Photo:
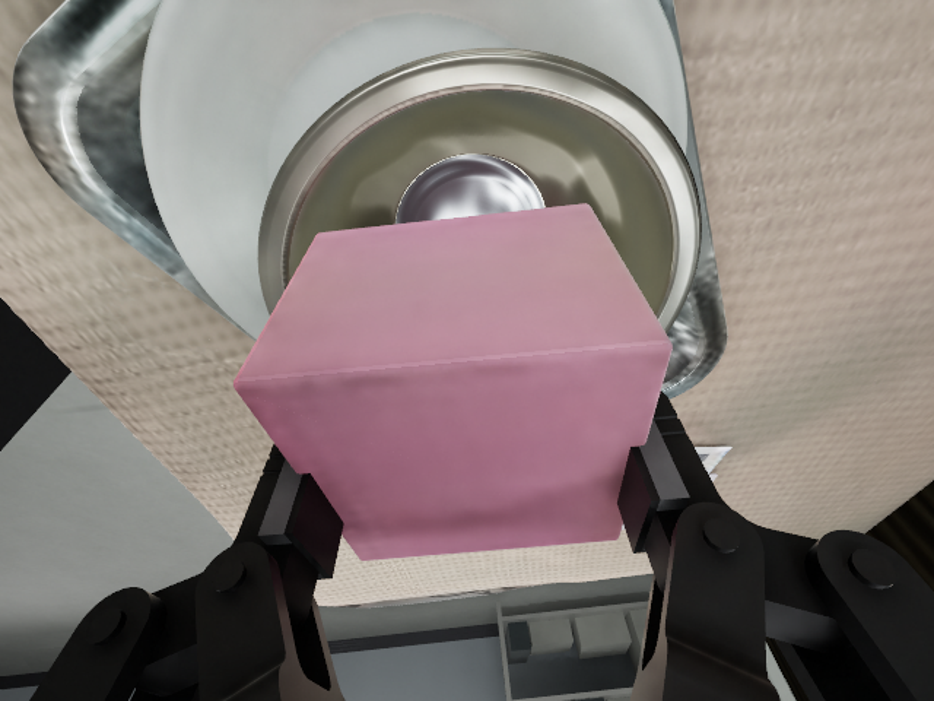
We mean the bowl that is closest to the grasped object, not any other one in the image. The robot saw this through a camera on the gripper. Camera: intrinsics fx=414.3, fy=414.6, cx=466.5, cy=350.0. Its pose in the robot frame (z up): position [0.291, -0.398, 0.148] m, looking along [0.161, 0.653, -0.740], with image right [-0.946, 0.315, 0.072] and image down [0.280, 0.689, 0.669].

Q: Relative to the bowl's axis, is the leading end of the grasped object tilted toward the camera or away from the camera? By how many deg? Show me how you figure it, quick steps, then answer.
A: If it were straight, the grasped object would be seen about 38° from end-on
It's seen about 38° from end-on
Its tail end leans 38 - 38 = 0°
So: 0°

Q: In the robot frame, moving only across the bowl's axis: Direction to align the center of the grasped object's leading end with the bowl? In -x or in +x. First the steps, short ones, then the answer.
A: Move right ≈ 6.0 mm, along [-0.98, 0.19, 0.00]
Move away from the camera ≈ -0.2 mm, along [0.19, 0.98, 0.00]
x: 6.0 × -0.98 + -0.2 × 0.19 = -5.9 mm
So: -x

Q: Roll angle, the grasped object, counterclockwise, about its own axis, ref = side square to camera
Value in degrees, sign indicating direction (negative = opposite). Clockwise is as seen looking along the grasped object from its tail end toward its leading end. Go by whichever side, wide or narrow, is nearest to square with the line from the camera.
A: 6

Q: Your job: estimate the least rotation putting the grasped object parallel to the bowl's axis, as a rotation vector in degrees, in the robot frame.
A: [-2, -3, 0]

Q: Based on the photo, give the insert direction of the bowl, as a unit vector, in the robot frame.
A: [0.00, 0.00, -1.00]

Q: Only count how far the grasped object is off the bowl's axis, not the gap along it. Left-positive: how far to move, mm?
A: -6.0 mm

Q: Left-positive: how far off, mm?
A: 6.0 mm
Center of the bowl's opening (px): (484, 309)
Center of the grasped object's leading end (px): (467, 322)
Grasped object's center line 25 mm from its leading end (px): (468, 379)
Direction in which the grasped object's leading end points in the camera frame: [-0.02, -0.66, 0.75]
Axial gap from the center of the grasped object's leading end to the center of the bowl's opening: 5.6 mm
